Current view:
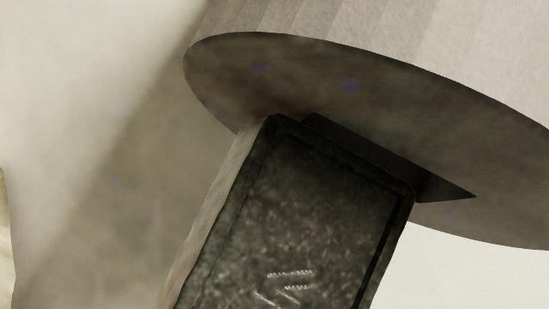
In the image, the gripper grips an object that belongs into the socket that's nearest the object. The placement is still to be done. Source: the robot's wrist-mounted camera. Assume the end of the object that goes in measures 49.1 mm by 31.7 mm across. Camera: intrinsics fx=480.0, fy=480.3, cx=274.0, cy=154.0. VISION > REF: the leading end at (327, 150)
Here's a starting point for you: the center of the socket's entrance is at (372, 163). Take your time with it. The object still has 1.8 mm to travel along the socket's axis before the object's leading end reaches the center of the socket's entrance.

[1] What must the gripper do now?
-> Tilt the object's rear end 4.0 degrees nearer to the camera, pivoting on its leading end. Twist it 7.1 degrees anticlockwise, as seen from its rear end. Move the object 14 mm to the right. Then slide it straight in.
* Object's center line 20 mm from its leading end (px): (299, 212)
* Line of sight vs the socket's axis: 73.5 degrees
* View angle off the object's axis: 78.1 degrees
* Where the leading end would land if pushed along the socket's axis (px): (330, 145)
